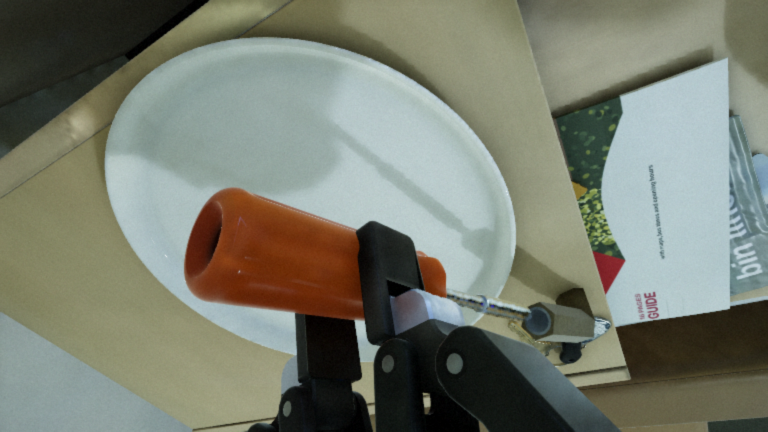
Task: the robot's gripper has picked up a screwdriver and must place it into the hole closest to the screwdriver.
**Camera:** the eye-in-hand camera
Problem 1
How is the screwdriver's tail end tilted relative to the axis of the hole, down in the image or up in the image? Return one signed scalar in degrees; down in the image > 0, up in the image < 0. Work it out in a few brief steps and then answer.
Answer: Leading end at [531, 315]
50 mm back along its center line: [487, 305]
If it were straight, that would be at [483, 309]
The difference has a component of 4.2 px up in the image
At about 2.04 px/mm, that's 4.2 / 2.04 = 2.1 mm
Its tail end leans asin(2.1 / 50) = 2° that way, so its leading end points down in the image
=> -2

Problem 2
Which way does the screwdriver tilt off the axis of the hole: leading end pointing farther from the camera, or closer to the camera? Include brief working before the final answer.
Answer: If it were straight, the screwdriver would be seen about 27° from end-on
It's seen about 24° from end-on
Its tail end leans 27 - 24 = 3° closer to the camera, so its leading end points farther from the camera
=> farther

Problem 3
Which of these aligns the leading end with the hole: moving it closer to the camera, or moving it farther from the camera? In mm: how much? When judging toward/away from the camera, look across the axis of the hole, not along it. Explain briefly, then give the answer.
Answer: Leading end at [531, 315], hole at [537, 320]
Gap along the axis ≈ 0.3 mm
Pushed straight in, it lands at [531, 315]
Its miss has a component of 6.0 px farther from the camera
Scale that way ≈ 1.66 px/mm
Offset = 6.0 / 1.66 = 3.6 mm
=> 3.6 mm closer

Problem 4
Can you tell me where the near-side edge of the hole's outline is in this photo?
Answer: [548, 322]

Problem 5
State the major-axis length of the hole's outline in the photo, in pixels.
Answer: 24

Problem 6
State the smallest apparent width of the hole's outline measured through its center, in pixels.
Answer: 21

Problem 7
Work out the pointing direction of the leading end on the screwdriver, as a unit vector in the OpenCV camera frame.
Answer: [0.69, 0.28, 0.67]

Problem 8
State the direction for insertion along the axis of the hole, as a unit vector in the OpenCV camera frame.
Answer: [0.73, 0.23, 0.64]

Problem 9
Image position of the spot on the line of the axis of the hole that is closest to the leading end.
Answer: [537, 320]
